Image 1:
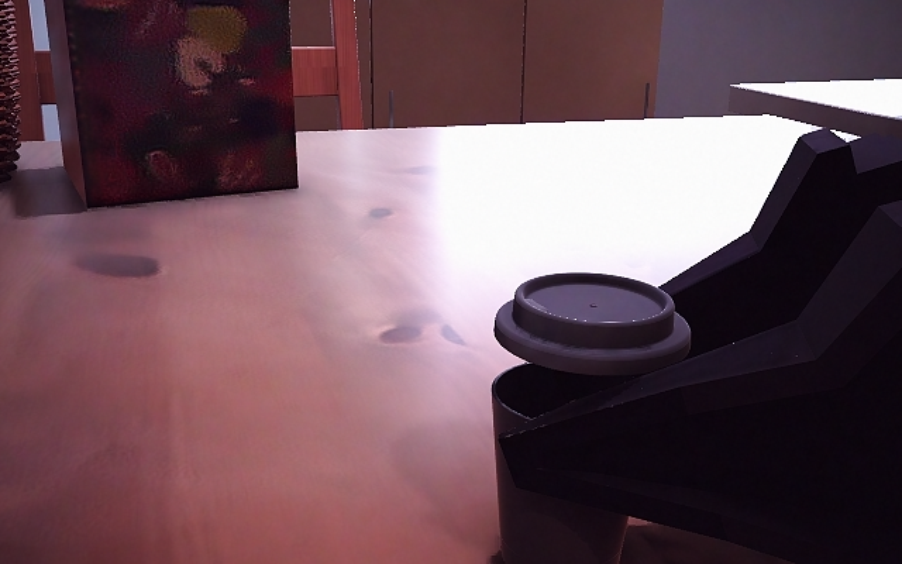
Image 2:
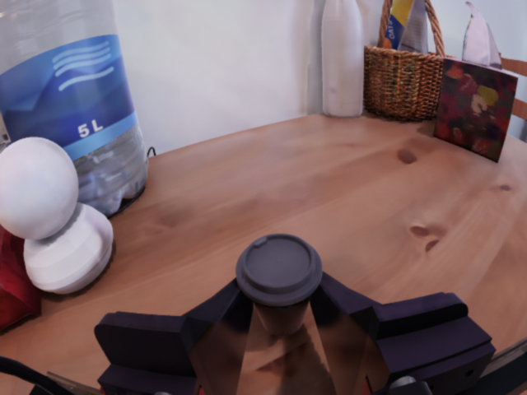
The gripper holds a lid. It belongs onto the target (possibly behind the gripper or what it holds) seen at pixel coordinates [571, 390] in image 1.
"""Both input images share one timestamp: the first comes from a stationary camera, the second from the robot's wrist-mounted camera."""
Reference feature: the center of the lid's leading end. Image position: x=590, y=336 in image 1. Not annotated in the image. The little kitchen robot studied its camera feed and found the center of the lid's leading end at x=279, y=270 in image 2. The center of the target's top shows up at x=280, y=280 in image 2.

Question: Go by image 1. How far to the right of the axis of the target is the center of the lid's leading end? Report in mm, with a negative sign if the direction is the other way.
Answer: +3
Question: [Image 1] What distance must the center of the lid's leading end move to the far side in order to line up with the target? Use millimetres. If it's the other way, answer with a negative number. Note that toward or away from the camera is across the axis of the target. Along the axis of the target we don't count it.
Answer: 0
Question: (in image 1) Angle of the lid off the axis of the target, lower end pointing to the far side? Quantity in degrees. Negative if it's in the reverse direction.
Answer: 0
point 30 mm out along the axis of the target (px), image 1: x=579, y=240
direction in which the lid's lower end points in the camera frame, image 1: [-0.03, 0.95, 0.32]
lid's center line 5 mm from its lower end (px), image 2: x=278, y=262
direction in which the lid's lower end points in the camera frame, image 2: [0.08, 0.81, 0.58]
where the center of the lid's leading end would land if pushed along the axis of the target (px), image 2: x=280, y=285
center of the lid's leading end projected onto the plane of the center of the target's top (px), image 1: x=587, y=392
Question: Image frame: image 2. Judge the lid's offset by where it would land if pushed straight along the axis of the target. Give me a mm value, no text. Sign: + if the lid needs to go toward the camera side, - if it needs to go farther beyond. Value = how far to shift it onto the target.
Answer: -3
